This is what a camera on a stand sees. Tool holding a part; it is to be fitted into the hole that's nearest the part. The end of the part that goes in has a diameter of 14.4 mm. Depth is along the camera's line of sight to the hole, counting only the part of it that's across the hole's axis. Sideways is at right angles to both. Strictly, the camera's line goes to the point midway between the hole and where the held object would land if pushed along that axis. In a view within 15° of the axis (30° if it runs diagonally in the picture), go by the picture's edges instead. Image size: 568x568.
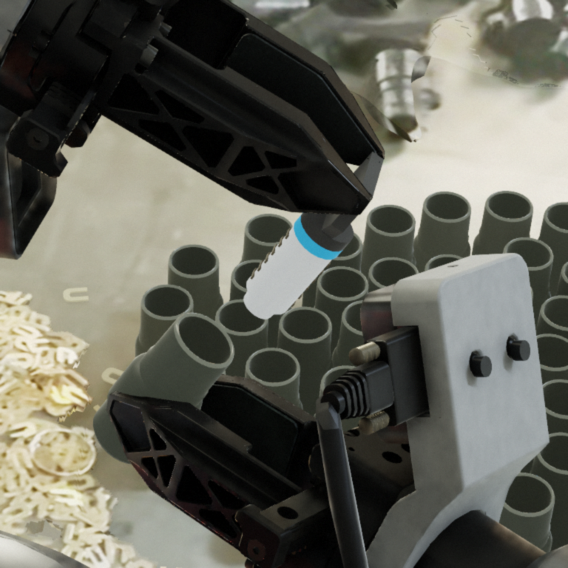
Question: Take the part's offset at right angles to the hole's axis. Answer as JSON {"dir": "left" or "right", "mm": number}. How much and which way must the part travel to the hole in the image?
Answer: {"dir": "left", "mm": 5.5}

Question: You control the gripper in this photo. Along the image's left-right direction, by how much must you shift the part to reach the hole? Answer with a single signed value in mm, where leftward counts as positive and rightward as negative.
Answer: +5.5 mm
